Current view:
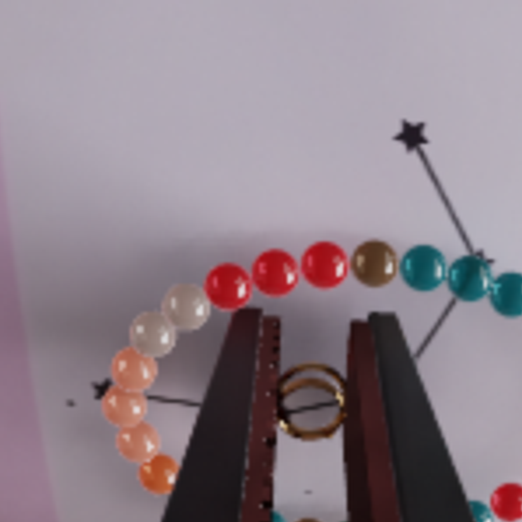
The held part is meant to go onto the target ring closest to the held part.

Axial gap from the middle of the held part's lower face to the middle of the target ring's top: 4.9 mm
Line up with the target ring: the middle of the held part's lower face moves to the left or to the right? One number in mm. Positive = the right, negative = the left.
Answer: 0.3
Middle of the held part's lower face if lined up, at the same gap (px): (311, 431)
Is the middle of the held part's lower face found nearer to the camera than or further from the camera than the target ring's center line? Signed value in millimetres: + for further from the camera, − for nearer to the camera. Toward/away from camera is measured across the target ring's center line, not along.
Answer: -6.5
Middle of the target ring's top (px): (311, 415)
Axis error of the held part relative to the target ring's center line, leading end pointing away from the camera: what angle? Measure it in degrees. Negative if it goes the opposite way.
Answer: 22
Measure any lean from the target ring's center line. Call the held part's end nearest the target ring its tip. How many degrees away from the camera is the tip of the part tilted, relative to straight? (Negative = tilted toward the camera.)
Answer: 22°
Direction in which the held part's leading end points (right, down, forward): [-0.01, 0.10, 0.99]
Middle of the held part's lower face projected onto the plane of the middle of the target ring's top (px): (309, 383)
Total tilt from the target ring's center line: 22 deg
